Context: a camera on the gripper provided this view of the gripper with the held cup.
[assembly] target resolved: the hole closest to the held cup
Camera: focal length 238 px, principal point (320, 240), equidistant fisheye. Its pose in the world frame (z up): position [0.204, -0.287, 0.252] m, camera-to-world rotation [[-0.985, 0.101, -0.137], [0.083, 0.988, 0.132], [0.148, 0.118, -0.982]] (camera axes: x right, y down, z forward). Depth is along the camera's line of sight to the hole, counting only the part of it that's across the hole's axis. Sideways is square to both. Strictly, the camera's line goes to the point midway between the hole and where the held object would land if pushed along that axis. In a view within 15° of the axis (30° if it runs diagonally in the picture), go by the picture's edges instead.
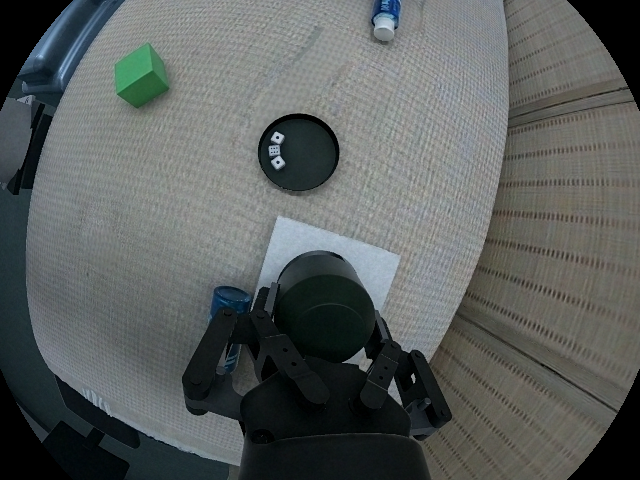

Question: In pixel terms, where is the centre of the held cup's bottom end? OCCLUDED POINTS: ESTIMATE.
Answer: (319, 296)

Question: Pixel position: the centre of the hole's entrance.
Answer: (318, 292)

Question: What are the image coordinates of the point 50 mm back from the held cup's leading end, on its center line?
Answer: (326, 324)

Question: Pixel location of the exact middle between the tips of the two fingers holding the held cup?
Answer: (322, 305)

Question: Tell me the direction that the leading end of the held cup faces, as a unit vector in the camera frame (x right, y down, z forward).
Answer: [-0.09, -0.15, 0.98]

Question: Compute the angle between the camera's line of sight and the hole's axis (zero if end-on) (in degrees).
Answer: 21°

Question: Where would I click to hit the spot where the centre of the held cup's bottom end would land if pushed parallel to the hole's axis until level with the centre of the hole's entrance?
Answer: (318, 293)

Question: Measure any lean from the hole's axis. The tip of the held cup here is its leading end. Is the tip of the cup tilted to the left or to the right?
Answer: The tip is tilted to the right.

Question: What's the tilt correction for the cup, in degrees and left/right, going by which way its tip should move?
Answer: 4° left

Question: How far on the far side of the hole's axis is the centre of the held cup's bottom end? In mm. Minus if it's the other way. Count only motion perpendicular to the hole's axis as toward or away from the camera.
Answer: 1.0

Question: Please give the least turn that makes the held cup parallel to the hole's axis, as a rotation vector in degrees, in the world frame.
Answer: [1, -3, 0]

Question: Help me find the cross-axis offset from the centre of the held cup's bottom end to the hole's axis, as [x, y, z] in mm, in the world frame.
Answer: [-0.7, -1.3, 0.0]

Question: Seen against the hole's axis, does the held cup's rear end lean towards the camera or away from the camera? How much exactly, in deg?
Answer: 0°

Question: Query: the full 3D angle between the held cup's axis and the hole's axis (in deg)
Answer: 4°
